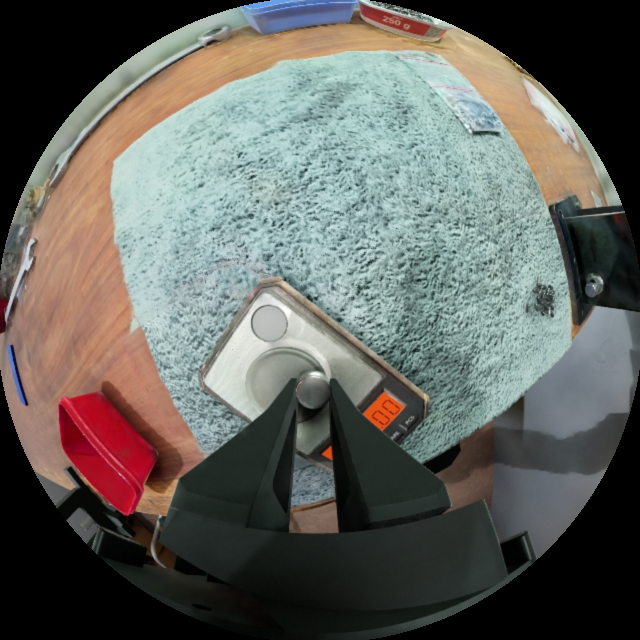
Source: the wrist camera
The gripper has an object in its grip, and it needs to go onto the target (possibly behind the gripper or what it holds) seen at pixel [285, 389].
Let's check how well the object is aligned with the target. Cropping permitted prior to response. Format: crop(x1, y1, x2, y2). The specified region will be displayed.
crop(210, 250, 450, 490)
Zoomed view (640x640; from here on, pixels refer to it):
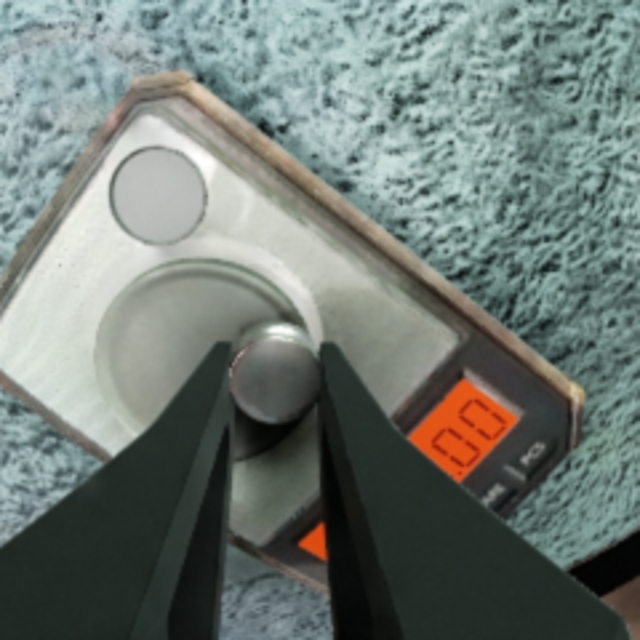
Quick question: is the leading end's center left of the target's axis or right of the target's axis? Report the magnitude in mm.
14 mm right
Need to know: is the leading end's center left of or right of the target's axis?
right
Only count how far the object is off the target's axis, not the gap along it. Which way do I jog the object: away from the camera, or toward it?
away
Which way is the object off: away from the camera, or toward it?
toward
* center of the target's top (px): (202, 370)
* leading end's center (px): (276, 362)
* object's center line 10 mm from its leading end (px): (275, 380)
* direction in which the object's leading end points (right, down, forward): [-0.01, -0.04, 1.00]
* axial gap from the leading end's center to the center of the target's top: 4 mm
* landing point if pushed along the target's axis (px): (276, 355)
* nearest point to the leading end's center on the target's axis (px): (200, 378)
